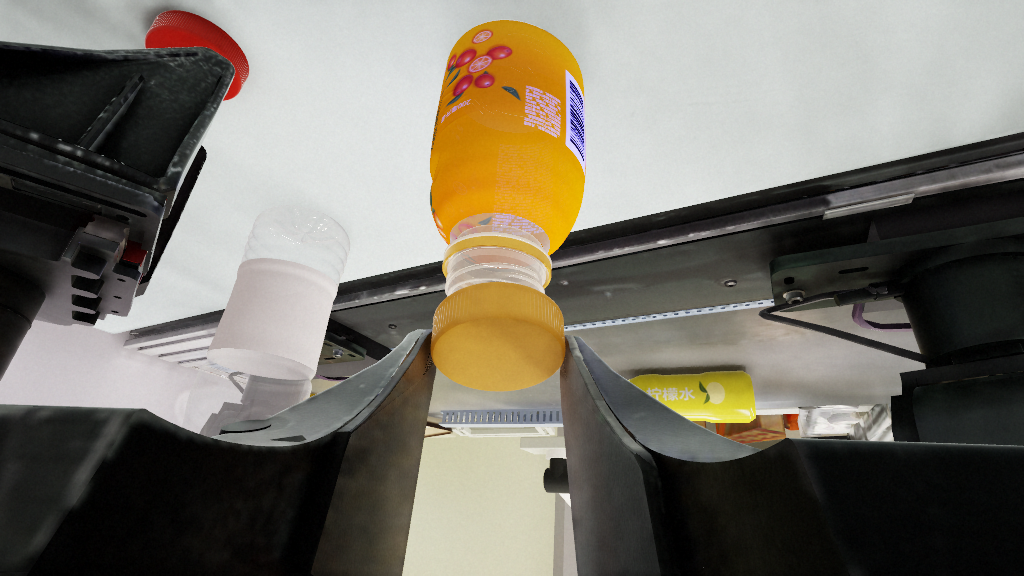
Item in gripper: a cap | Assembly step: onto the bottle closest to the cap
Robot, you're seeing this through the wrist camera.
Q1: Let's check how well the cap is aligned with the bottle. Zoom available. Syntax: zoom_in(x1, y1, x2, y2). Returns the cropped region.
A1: zoom_in(410, 200, 620, 410)
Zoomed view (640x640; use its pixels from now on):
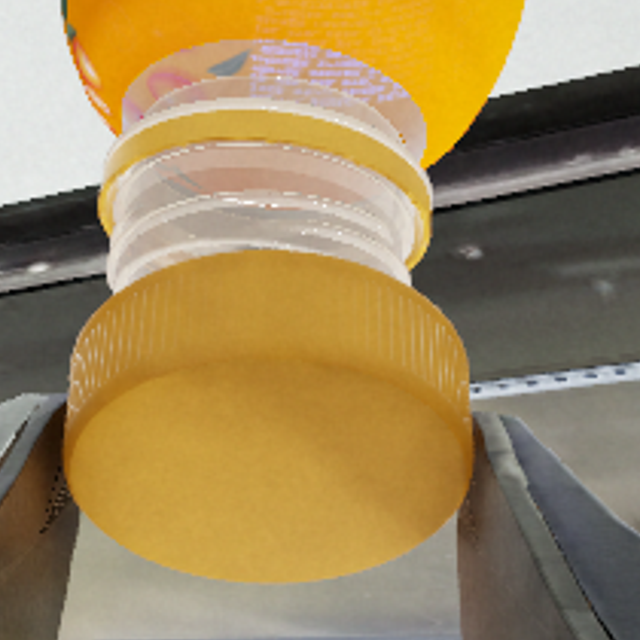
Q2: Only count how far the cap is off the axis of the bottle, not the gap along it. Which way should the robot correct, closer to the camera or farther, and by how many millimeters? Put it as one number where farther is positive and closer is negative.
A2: +17 mm
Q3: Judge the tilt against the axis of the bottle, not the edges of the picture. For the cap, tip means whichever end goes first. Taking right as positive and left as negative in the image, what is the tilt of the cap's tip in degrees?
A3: -3°
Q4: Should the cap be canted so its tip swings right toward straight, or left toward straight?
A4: Right
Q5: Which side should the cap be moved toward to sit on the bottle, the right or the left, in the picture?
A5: left
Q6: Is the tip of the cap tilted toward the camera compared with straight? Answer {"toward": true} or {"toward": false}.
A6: {"toward": false}
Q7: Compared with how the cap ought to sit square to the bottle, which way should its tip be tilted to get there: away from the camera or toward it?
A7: Toward it
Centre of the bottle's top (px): [255, 309]
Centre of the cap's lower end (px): [270, 384]
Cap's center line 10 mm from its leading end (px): [268, 467]
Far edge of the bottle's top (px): [250, 366]
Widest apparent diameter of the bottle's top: 288 px
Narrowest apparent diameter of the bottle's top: 123 px
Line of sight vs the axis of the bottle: 65°
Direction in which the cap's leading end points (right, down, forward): [-0.01, -0.74, 0.68]
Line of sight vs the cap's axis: 52°
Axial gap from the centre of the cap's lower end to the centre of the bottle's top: 16 mm
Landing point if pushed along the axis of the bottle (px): [284, 241]
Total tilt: 16°
